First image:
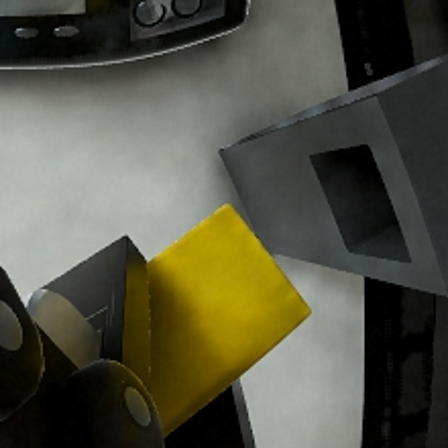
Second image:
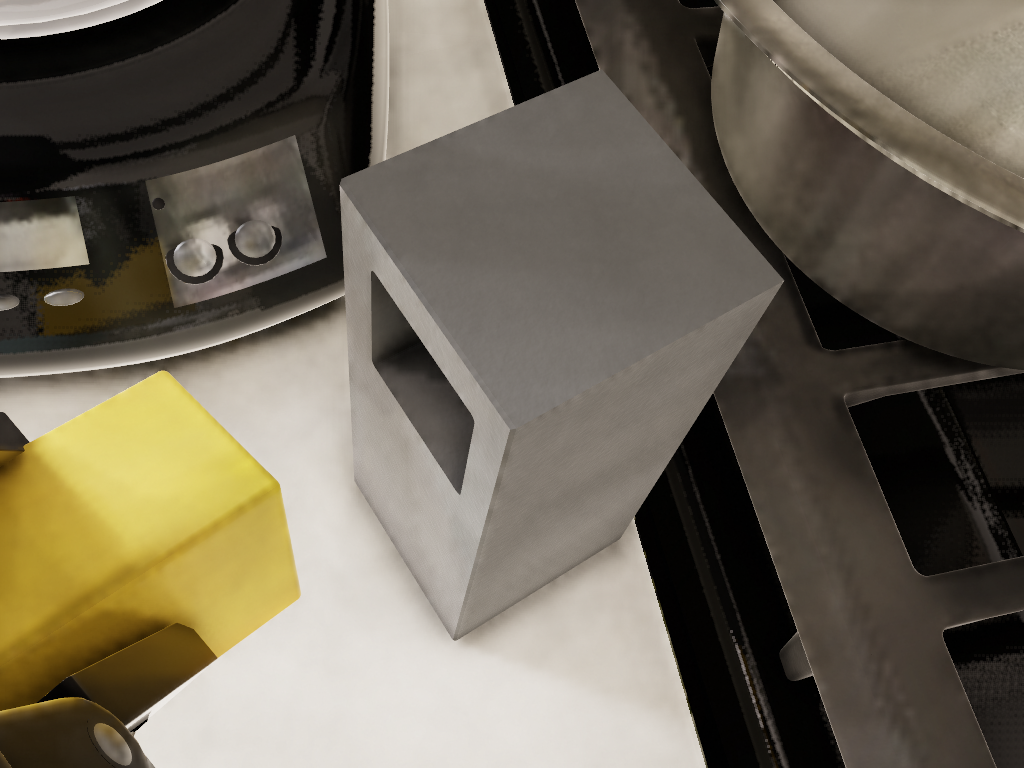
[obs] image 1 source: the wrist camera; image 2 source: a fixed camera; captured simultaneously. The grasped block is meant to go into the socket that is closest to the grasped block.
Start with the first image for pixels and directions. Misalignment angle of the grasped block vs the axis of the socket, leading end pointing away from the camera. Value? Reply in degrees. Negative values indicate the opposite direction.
+5
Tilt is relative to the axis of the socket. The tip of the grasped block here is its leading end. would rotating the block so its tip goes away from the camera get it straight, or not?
no
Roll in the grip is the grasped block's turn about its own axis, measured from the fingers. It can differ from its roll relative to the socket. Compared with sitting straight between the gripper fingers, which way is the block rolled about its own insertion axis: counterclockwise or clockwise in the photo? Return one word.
counterclockwise
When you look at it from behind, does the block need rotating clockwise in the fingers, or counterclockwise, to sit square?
clockwise
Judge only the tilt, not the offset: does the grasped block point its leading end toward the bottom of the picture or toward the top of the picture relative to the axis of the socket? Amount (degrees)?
Up, 11°
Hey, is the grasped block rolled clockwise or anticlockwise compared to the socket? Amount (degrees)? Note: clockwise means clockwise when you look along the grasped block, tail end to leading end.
Anticlockwise, 14°
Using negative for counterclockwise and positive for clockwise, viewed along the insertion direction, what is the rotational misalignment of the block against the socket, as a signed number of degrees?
-14°
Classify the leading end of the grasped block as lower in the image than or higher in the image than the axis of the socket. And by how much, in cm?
Lower, 0.05 cm
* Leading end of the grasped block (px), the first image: [251, 266]
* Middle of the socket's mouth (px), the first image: [357, 205]
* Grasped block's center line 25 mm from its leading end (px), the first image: [158, 341]
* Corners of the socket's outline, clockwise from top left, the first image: [308, 155], [368, 143], [412, 264], [347, 252]
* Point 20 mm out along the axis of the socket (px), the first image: [286, 245]
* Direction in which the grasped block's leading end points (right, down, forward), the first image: [0.79, -0.57, 0.25]
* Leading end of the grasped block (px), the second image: [236, 484]
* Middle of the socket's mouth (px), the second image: [417, 388]
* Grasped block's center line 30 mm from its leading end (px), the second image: [29, 617]
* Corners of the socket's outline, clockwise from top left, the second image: [371, 267], [475, 419], [460, 497], [371, 362]
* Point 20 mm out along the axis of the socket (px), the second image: [295, 451]
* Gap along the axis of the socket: 2.91 cm
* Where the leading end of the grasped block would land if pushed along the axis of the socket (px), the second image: [419, 390]
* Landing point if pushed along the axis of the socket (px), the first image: [358, 206]
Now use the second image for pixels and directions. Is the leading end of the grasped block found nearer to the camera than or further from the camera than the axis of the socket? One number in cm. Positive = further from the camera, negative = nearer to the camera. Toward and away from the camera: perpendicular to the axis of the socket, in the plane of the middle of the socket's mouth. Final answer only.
-0.03
